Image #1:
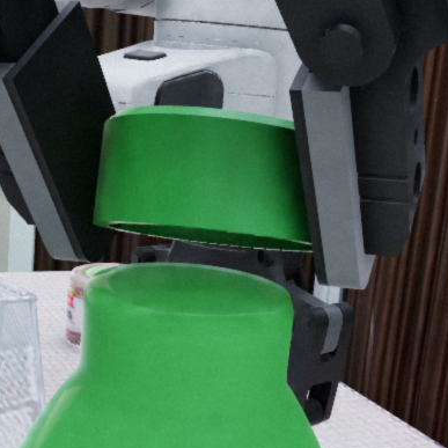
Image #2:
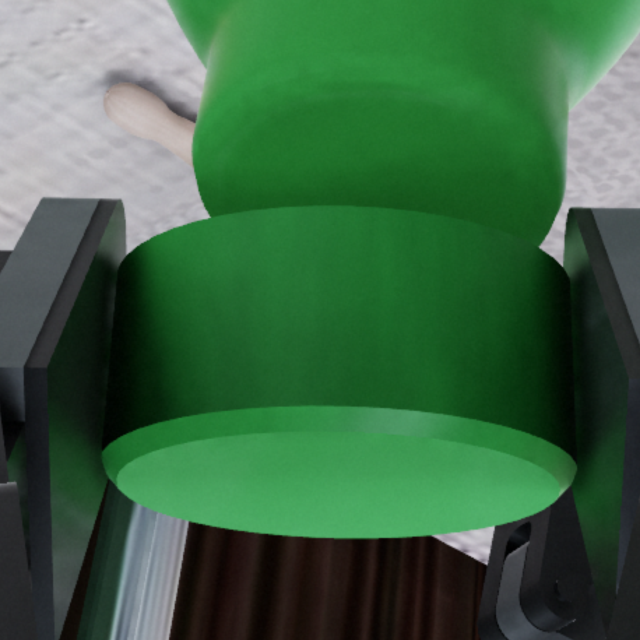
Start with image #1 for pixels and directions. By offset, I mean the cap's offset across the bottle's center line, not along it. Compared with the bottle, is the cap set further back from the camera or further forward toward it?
Further back
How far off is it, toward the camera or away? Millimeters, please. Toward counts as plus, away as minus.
-3 mm
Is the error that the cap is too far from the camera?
Yes
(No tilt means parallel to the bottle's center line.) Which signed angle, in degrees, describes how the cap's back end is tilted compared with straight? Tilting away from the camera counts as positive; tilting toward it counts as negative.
+15°
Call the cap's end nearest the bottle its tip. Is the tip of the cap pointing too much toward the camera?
Yes
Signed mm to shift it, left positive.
3 mm
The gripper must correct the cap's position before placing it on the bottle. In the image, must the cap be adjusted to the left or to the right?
To the left
